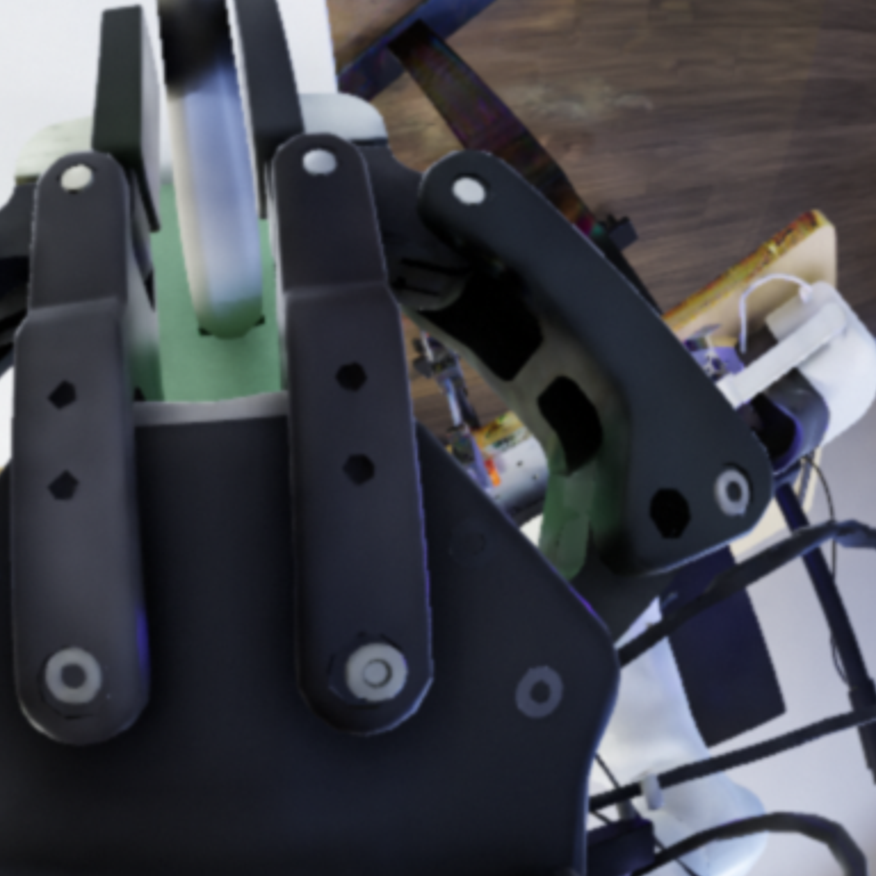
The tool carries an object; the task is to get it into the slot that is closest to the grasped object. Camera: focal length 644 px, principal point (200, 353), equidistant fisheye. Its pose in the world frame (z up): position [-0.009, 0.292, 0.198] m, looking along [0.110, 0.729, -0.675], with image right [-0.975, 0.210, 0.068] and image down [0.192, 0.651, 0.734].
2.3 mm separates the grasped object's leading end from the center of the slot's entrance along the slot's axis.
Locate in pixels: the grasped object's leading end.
(231, 335)

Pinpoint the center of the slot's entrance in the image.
(231, 326)

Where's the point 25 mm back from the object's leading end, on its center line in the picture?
(222, 261)

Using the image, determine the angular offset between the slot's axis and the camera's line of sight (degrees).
45

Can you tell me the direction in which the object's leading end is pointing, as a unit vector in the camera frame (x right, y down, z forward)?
[0.11, 0.66, 0.74]

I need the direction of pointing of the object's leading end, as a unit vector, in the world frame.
[0.10, 1.00, -0.01]

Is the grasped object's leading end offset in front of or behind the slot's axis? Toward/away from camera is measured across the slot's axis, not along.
in front

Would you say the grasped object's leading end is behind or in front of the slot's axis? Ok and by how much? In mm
5 mm in front

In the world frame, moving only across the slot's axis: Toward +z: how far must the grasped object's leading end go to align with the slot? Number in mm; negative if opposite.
-5

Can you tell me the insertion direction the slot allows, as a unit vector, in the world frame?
[0.00, 1.00, 0.00]

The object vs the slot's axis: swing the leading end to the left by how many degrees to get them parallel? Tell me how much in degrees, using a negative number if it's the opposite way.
-6

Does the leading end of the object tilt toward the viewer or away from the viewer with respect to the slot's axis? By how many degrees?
1° away

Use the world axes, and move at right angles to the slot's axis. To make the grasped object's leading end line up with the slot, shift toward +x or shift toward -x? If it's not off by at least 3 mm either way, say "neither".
neither

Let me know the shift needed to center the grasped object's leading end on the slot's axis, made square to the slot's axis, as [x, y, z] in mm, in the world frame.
[-0.2, 0.0, -5.5]
